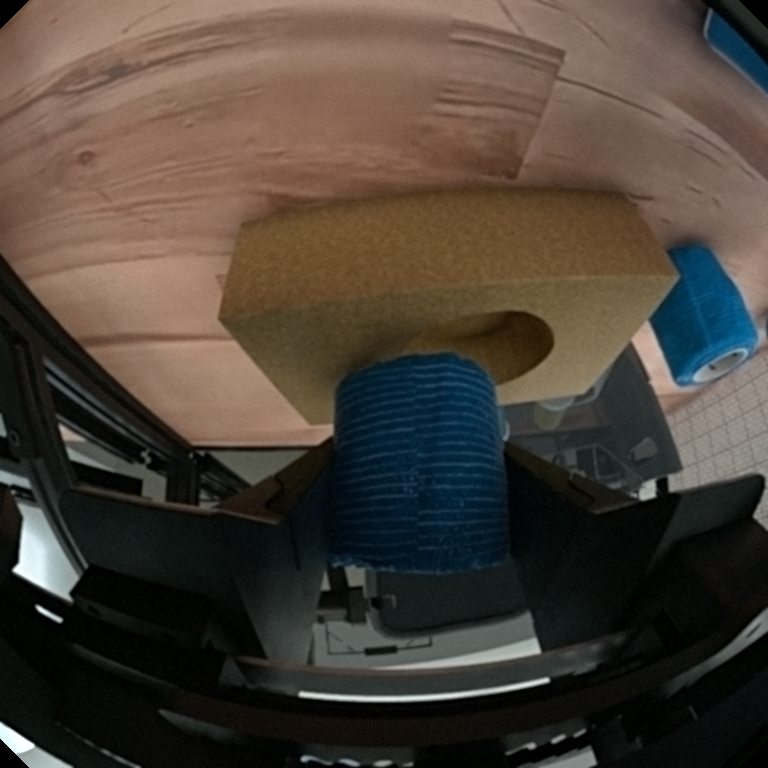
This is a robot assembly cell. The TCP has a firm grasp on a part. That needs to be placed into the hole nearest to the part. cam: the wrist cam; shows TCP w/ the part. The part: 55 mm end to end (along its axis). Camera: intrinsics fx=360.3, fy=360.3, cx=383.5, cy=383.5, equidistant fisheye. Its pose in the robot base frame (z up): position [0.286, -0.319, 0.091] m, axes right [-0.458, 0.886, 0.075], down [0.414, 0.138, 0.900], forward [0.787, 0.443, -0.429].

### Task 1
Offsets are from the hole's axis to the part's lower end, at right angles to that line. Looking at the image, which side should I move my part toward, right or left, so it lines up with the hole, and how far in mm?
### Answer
Right, 21 mm

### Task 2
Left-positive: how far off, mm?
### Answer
21 mm

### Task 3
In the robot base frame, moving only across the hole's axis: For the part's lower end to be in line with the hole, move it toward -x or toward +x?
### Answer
-x

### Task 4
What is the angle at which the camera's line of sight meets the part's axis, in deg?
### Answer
65°

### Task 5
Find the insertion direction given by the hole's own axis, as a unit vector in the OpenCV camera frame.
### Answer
[-0.08, -0.90, 0.43]

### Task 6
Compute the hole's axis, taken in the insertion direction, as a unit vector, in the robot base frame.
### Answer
[0.00, 0.00, -1.00]

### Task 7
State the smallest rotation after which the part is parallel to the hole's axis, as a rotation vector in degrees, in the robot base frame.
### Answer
[-4, -2, 0]

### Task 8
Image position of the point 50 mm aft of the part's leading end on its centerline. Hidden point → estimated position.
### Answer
[418, 552]

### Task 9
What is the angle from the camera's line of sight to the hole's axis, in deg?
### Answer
63°

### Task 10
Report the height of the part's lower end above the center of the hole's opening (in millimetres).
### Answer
6 mm

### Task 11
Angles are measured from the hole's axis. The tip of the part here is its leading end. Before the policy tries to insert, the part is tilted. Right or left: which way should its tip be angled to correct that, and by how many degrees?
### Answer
Left, 4 degrees

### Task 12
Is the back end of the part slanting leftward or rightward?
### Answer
It slants leftward.

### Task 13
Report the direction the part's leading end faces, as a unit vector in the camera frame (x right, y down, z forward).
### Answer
[0.00, -0.90, 0.44]

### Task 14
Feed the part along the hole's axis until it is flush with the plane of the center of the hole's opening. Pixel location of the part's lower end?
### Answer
[412, 369]

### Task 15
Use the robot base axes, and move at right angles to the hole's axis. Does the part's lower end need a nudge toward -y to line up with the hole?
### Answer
No

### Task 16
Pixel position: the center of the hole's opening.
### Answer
[477, 358]
